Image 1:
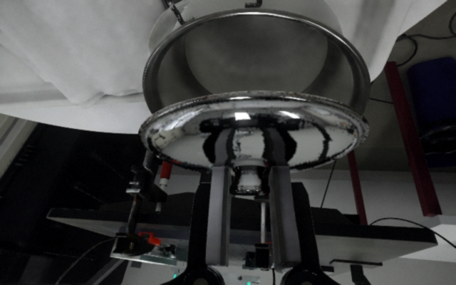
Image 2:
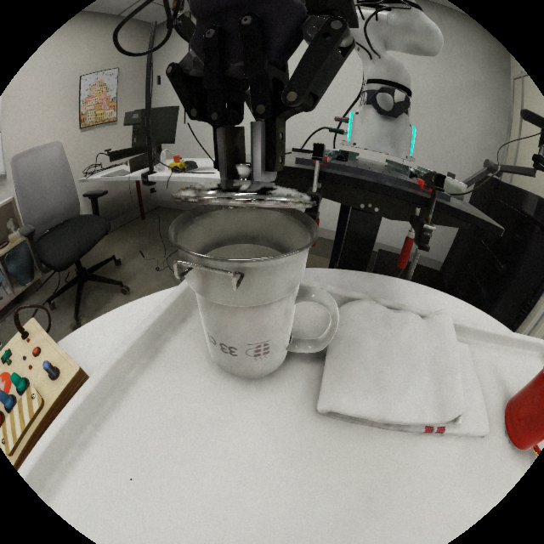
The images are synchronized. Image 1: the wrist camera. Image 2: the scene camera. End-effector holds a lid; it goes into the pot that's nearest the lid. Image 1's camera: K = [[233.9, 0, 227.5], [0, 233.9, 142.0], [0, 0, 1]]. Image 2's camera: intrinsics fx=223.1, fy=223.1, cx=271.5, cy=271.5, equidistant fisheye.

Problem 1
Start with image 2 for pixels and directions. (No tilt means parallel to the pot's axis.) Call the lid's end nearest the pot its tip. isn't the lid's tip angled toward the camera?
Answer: yes

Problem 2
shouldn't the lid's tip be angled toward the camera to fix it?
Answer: no

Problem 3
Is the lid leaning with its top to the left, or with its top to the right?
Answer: Top to the right

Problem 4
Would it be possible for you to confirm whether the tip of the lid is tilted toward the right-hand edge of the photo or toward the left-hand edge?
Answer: It is tilted toward the left-hand edge.
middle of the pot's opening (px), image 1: [250, 114]
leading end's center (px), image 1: [250, 140]
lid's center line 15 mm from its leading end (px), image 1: [251, 173]
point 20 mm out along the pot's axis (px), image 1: [247, 151]
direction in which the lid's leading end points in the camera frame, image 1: [0.01, -0.95, 0.32]
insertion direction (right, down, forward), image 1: [0.11, -0.86, 0.51]
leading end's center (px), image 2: [242, 200]
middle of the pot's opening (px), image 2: [243, 220]
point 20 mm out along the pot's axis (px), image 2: [244, 192]
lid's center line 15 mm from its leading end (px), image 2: [244, 177]
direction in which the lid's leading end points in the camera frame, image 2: [-0.09, 0.93, 0.37]
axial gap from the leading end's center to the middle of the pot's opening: 0.014 m
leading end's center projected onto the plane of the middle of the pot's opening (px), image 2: [242, 220]
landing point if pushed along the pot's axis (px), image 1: [252, 114]

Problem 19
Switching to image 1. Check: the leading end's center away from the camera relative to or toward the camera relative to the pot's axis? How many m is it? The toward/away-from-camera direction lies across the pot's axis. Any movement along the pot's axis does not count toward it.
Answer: 0.000 m
